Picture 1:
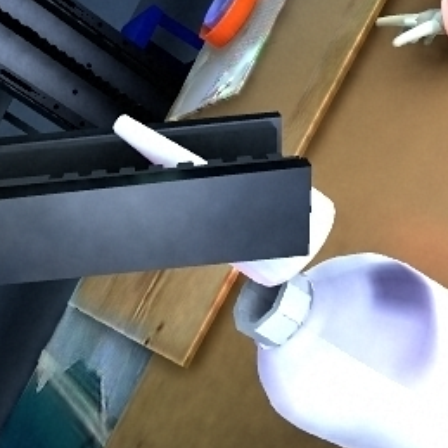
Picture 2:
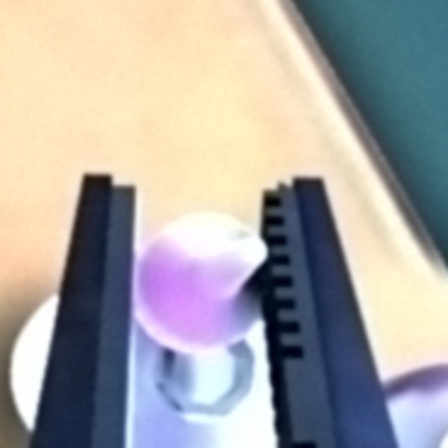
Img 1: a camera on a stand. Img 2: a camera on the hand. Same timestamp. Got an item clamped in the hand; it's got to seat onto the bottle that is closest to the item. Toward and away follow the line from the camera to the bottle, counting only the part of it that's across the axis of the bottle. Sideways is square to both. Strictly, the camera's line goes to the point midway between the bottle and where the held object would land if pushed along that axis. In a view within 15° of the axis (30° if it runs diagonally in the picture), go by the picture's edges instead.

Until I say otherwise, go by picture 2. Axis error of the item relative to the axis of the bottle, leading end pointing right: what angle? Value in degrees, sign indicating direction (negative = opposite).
1
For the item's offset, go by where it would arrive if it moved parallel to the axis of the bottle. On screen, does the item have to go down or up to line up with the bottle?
Down
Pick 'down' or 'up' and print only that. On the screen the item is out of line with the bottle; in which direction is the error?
up
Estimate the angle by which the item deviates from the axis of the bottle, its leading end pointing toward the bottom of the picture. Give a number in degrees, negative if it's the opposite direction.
1
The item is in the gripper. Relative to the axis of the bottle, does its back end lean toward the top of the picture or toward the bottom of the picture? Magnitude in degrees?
1° up
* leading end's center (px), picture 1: [296, 243]
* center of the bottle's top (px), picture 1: [258, 296]
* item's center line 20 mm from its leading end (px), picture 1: [199, 176]
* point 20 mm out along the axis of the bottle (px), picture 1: [160, 236]
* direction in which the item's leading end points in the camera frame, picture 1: [0.82, 0.46, 0.35]
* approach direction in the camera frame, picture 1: [0.82, 0.44, 0.36]
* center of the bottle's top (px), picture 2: [208, 367]
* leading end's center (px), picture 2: [193, 289]
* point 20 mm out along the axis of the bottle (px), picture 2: [241, 360]
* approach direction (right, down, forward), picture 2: [-0.17, 0.21, 0.96]
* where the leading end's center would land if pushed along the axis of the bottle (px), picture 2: [192, 289]
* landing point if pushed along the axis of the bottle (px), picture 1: [298, 244]
